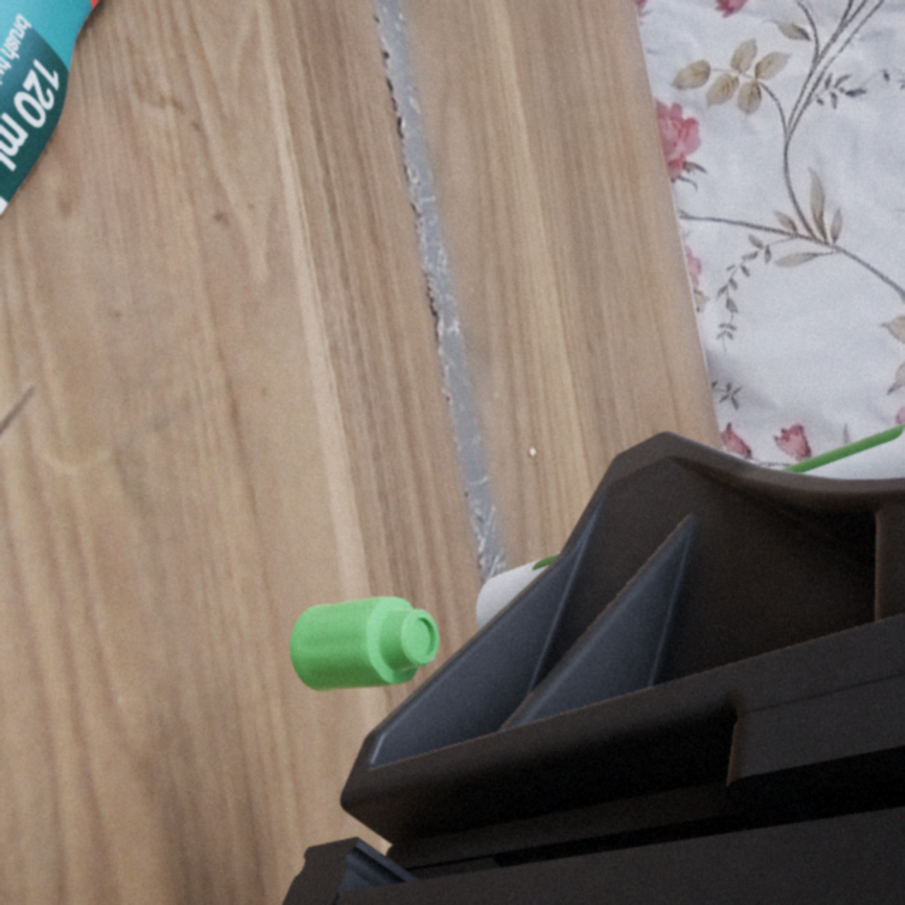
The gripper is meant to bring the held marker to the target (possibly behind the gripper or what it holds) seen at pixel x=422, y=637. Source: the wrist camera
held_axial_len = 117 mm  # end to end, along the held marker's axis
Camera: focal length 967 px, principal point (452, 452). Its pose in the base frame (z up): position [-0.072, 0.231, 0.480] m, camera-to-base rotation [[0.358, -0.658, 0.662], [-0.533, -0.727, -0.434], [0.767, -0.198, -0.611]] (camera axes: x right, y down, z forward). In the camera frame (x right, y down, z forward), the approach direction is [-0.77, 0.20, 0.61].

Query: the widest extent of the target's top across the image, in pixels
59
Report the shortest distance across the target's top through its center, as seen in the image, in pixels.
38
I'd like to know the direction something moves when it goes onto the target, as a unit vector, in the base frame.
[0.00, 0.00, -1.00]
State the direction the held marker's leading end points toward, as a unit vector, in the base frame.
[0.06, -0.24, -0.97]
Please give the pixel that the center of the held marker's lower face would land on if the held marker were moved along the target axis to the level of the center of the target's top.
(449, 627)
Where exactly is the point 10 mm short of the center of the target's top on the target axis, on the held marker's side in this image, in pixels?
(464, 632)
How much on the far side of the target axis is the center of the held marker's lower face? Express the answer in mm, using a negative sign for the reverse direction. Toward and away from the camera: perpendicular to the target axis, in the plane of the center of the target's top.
+8.2
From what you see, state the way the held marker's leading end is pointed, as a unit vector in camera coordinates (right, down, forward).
[-0.60, 0.33, 0.73]
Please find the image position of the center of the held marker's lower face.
(511, 620)
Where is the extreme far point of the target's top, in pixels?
(441, 635)
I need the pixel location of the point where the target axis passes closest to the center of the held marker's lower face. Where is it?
(484, 630)
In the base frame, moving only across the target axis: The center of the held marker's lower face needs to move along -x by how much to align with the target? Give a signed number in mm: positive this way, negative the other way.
+6.5
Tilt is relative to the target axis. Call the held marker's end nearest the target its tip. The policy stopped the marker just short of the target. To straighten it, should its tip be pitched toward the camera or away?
Its tip should be pitched toward the camera.
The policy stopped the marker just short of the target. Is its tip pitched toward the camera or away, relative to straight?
Its tip is pitched away from the camera.
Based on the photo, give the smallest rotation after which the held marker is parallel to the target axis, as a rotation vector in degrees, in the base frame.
[14, 3, 0]
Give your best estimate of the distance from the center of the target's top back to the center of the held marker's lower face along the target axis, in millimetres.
14.6
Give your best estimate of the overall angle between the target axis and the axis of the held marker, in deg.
14
